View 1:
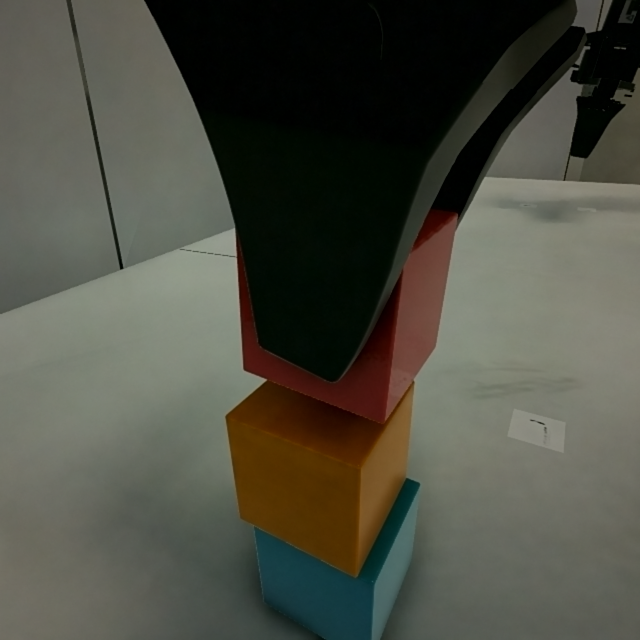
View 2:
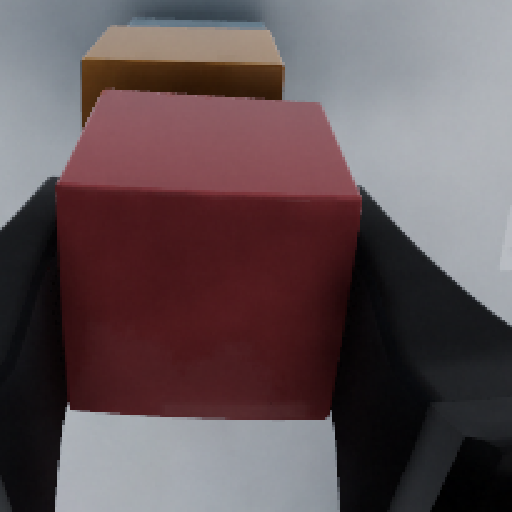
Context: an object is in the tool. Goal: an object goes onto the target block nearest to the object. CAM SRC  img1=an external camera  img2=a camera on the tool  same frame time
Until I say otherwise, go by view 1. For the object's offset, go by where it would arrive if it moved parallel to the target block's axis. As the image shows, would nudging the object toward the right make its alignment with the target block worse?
Yes
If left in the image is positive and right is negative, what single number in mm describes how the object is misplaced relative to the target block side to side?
-5.6 mm
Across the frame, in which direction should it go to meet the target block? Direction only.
left
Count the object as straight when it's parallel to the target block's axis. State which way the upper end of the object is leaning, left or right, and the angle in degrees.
Right, 3 degrees
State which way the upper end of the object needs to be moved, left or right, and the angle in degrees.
Left, 3 degrees
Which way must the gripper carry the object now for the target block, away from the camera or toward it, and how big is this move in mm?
Toward the camera, 3.5 mm.
